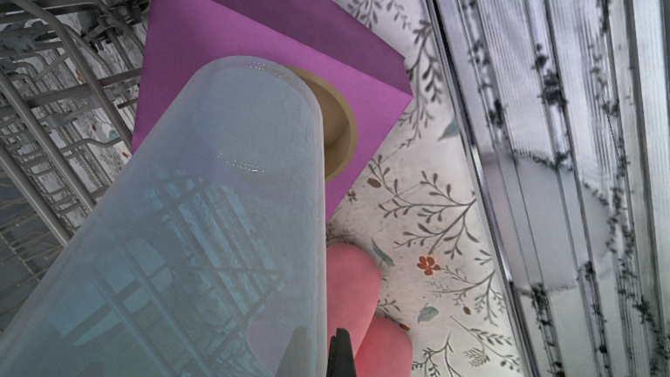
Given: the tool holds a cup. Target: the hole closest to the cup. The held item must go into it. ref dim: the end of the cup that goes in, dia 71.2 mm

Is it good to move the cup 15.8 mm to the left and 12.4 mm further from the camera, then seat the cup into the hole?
Not yet. That move goes the wrong way. Tilt the cup's tail end 5 degrees nearer to the camera, pivoting on its leading end. Move the cup 15.8 mm to the right and 12.4 mm further from the camera. Then slide it straight in.
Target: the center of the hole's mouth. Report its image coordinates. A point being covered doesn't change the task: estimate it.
[282, 136]
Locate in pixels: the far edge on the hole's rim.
[268, 184]
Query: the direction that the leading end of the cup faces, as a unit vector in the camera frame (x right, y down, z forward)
[0.03, -0.73, 0.68]
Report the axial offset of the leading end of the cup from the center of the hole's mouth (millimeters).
9.3 mm
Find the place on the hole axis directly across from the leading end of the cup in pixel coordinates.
[280, 146]
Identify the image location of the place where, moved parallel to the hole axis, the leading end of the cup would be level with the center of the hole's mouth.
[258, 108]
